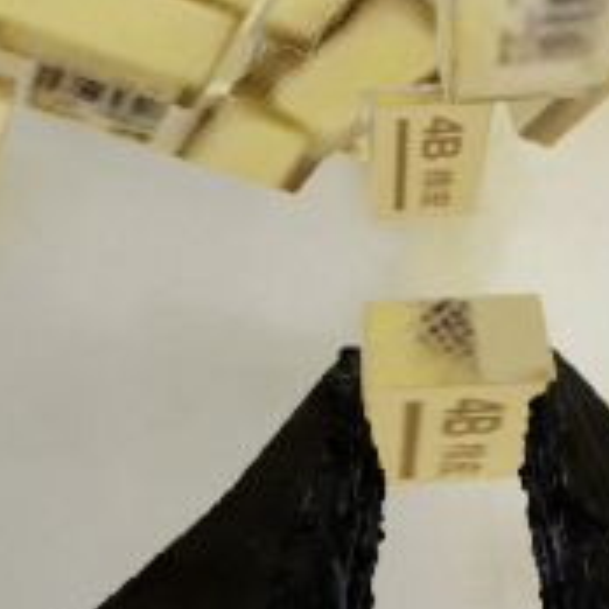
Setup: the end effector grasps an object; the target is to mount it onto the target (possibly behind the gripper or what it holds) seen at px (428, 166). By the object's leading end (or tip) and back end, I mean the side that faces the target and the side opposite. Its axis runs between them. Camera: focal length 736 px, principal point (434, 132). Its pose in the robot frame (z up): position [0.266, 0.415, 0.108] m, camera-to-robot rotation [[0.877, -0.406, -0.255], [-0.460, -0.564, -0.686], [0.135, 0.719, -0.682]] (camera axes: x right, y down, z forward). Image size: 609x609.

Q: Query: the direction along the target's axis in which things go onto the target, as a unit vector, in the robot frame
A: [0.00, 0.00, -1.00]
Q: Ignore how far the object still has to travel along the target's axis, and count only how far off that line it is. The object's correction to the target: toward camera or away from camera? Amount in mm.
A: Toward camera, 4 mm.
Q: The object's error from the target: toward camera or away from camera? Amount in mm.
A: Away from camera, 4 mm.
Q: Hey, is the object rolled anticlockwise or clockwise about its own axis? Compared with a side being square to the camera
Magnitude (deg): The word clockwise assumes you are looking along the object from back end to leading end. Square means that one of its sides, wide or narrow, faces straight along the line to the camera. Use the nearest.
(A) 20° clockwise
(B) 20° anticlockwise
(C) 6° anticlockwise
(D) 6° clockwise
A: D
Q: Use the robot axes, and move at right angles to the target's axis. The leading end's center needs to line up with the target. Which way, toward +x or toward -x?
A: +x
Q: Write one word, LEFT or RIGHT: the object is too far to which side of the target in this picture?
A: LEFT
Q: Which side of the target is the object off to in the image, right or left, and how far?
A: Left, 2 mm
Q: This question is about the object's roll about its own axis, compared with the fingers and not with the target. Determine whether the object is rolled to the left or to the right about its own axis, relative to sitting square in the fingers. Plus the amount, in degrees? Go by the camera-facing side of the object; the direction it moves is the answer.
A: right, 5°
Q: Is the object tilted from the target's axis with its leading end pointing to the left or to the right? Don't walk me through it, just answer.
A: right
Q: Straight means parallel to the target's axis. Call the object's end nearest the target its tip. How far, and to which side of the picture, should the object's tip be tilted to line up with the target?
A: 3° to the left
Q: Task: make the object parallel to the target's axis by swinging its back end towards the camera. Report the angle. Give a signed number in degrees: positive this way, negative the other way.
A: 0
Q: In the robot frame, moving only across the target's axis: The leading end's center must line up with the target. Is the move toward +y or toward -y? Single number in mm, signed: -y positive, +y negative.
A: -3
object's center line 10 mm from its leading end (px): (450, 432)
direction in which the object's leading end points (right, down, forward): [-0.08, -0.73, 0.68]
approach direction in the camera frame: [-0.13, -0.72, 0.68]
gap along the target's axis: 30 mm
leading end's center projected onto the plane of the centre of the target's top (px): (416, 184)
